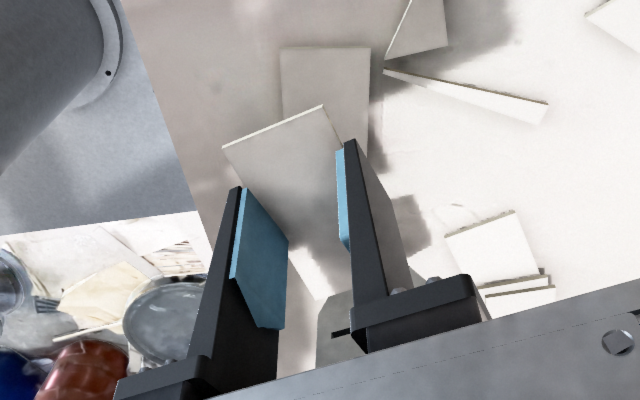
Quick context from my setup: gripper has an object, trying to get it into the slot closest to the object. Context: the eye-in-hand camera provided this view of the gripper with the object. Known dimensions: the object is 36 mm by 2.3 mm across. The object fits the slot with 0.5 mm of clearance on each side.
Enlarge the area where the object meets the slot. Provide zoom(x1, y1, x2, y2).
zoom(180, 50, 530, 400)
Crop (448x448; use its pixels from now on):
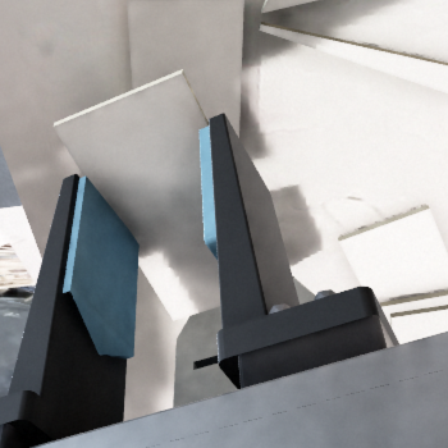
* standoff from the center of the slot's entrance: 25.3 mm
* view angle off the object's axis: 52°
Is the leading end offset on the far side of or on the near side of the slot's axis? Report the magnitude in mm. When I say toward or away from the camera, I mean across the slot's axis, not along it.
4.3 mm to the near side
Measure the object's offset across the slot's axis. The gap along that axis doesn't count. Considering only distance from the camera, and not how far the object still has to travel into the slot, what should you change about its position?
Move it farther from the camera
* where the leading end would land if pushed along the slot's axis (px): (258, 355)
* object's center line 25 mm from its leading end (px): (194, 238)
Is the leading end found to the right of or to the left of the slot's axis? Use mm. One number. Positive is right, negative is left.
2.6
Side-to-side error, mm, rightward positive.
2.6 mm
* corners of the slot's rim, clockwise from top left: (193, 361), (301, 331), (302, 339), (193, 369)
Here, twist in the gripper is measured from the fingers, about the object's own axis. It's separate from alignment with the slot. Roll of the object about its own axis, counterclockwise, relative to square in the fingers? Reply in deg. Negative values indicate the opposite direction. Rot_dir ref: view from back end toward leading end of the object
2
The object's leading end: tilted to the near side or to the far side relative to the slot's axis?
near side
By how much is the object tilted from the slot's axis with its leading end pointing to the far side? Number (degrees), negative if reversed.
-2
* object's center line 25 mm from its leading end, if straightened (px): (194, 240)
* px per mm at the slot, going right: 3.1
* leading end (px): (228, 300)
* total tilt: 2°
